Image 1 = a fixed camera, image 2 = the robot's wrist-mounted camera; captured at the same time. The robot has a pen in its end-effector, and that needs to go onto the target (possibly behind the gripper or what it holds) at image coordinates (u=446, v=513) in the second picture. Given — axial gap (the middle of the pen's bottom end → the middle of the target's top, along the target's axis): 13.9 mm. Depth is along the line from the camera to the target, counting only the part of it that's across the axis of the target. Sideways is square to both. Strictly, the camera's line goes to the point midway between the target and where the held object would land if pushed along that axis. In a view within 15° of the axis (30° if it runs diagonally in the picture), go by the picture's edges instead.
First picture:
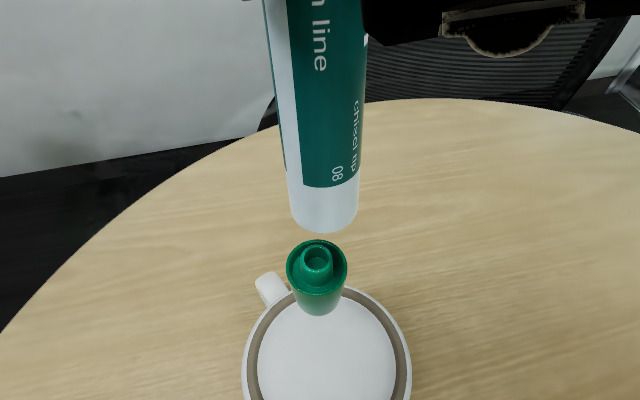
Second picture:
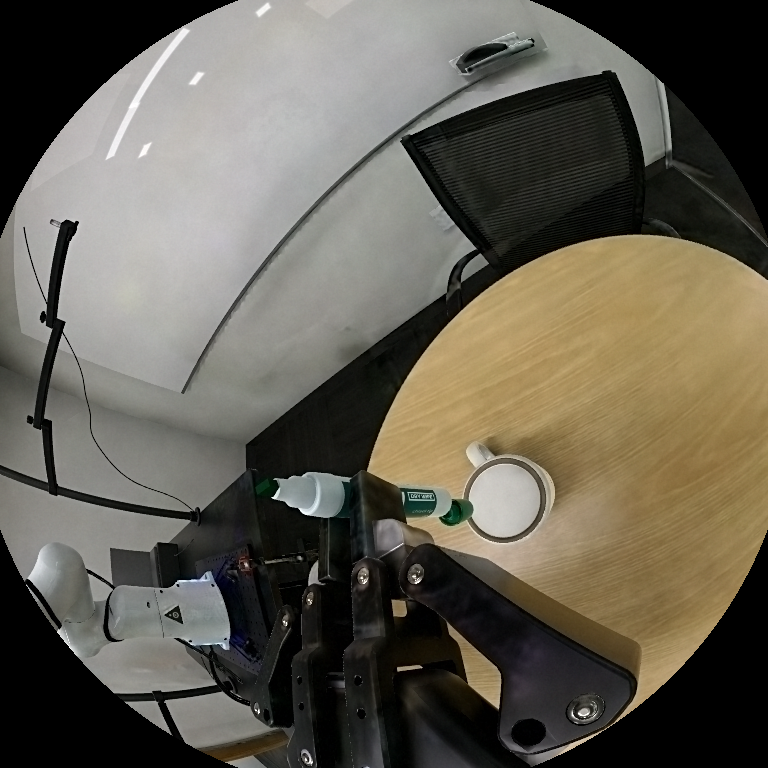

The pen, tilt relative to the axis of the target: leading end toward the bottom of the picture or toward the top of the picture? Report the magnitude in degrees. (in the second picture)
4 degrees down
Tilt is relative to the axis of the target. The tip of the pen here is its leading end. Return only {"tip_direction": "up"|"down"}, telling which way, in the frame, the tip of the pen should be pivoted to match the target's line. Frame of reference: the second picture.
{"tip_direction": "up"}
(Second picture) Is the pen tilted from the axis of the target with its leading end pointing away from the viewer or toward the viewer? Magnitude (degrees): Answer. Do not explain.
1 degree toward
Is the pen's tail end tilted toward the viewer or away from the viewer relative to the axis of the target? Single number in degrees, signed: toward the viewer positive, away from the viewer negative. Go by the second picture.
-1
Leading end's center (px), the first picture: (324, 206)
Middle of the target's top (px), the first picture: (316, 258)
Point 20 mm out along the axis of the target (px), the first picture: (314, 220)
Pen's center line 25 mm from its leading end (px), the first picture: (321, 135)
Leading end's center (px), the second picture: (438, 501)
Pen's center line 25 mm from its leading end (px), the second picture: (415, 501)
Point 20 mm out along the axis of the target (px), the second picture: (431, 516)
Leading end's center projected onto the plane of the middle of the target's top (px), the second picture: (448, 500)
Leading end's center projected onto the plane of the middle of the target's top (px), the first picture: (324, 233)
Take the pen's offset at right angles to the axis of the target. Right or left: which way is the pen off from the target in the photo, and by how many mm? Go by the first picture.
Right, 2.5 mm
